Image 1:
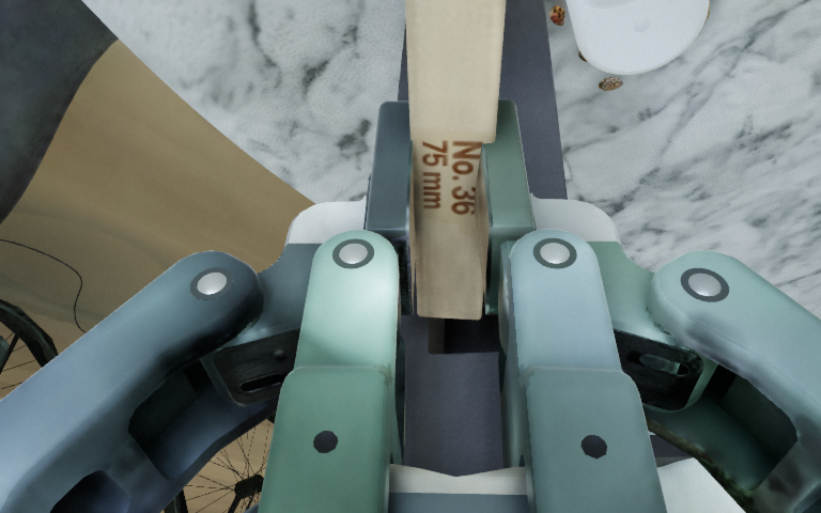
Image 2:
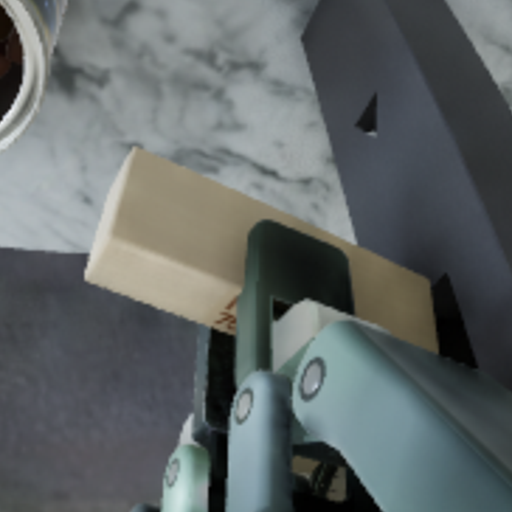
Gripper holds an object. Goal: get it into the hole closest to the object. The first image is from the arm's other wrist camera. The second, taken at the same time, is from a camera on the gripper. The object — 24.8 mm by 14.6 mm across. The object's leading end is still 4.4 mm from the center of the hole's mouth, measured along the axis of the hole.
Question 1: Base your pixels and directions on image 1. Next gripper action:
Swing the object's rear end 11 degrees left and 7 degrees to the near side, pivoting on its leading end. Move the object 2.2 mm right and 3.8 mm to the near side. Then slide it straight in.
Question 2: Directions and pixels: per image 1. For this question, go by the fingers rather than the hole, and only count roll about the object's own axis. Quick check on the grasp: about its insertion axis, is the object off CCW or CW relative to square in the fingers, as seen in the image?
CW
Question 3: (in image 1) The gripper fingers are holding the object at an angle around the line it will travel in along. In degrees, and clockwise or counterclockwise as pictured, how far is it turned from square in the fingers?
4 degrees, clockwise
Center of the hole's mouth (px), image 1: (466, 300)
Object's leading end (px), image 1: (451, 279)
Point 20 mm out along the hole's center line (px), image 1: (454, 252)
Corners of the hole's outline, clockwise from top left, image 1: (432, 255), (502, 250), (506, 351), (427, 354)
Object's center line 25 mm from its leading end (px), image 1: (453, 200)
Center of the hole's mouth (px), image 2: (441, 343)
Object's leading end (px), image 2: (415, 336)
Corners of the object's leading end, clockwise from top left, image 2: (392, 309), (430, 278), (442, 367), (399, 396)
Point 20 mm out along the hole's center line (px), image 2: (367, 335)
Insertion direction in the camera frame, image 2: [0.91, 0.11, 0.39]
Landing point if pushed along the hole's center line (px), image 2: (431, 338)
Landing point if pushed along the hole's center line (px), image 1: (454, 289)
